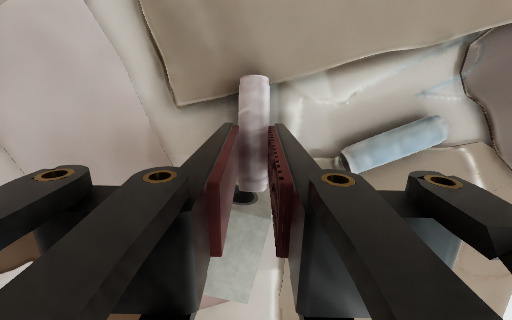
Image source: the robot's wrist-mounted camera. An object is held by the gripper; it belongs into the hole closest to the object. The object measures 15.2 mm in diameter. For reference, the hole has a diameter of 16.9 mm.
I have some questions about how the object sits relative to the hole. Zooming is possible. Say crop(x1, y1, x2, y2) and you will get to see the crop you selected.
crop(190, 70, 370, 250)
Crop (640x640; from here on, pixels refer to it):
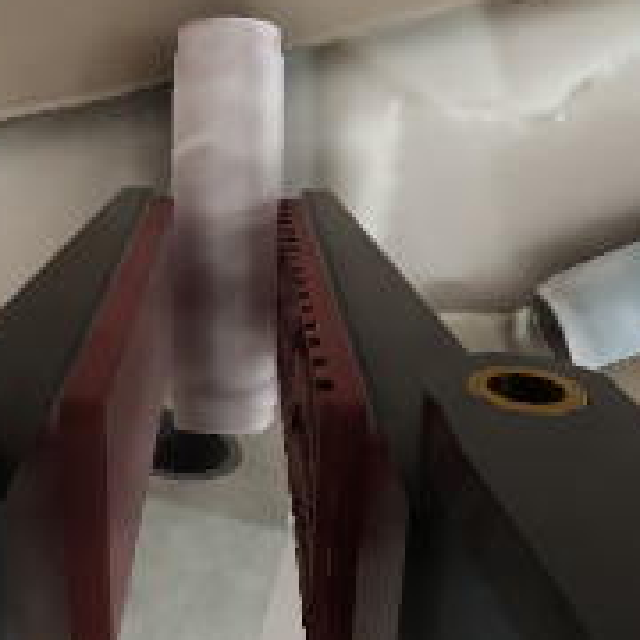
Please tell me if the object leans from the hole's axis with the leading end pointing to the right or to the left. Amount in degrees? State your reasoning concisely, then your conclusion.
Leading end at [222, 425]
50 mm back along its center line: [229, 65]
If it were straight, that would be at [310, 65]
The difference has a component of 80.2 px to the left
At about 7.7 px/mm, that's 80.2 / 7.7 = 10.4 mm
Its tail end leans asin(10.4 / 50) = 12° that way, so its leading end points to the right
So: right, 12 degrees
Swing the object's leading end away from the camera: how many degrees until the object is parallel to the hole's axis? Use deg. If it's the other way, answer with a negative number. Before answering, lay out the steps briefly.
If it were straight, the object would be seen about 64° from end-on
It's seen about 81° from end-on
Its tail end leans 81 - 64 = 17° further from the camera, so its leading end points nearer to the camera
So: 17
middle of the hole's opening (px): [171, 440]
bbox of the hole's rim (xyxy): [111, 412, 229, 473]
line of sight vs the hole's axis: 62 degrees
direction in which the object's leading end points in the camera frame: [-0.02, 1.00, 0.04]
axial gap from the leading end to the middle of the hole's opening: 3.9 mm
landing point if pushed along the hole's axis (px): [217, 449]
